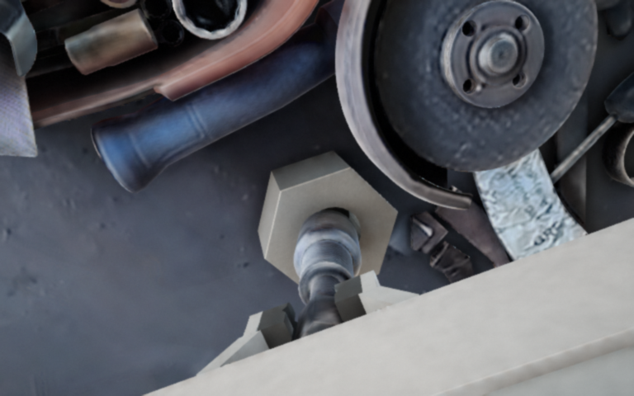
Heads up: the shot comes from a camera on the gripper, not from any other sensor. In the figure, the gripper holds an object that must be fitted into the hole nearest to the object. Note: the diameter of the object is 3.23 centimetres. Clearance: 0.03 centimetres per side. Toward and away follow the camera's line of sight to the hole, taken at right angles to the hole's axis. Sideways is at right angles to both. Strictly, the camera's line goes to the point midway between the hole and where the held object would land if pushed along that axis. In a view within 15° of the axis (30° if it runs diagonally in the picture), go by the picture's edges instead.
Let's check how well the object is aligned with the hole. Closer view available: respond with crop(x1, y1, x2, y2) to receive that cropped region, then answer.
crop(200, 120, 470, 390)
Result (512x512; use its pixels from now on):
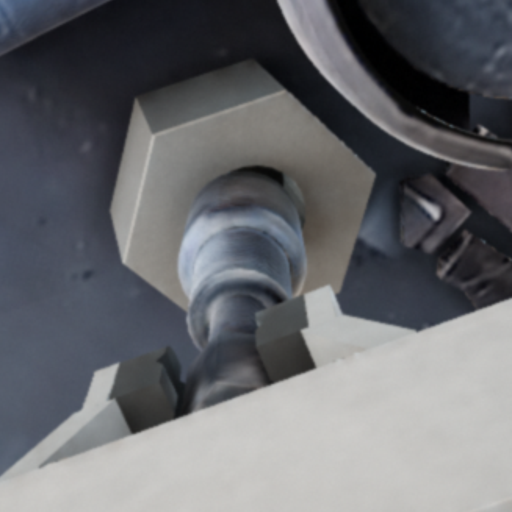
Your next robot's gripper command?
Tilt the object's tail end 9 deg right and 11 deg away from the camera, pivoting on its leading end. Move the object 3 mm right and 2 mm away from the camera. Then slide it straight in.
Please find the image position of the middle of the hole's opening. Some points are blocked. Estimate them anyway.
(251, 218)
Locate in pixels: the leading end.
(243, 224)
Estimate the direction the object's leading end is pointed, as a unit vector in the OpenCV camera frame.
[0.03, -0.24, 0.97]
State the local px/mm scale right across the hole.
3.4
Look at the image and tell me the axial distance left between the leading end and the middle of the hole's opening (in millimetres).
4
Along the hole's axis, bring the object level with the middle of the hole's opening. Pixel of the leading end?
(240, 219)
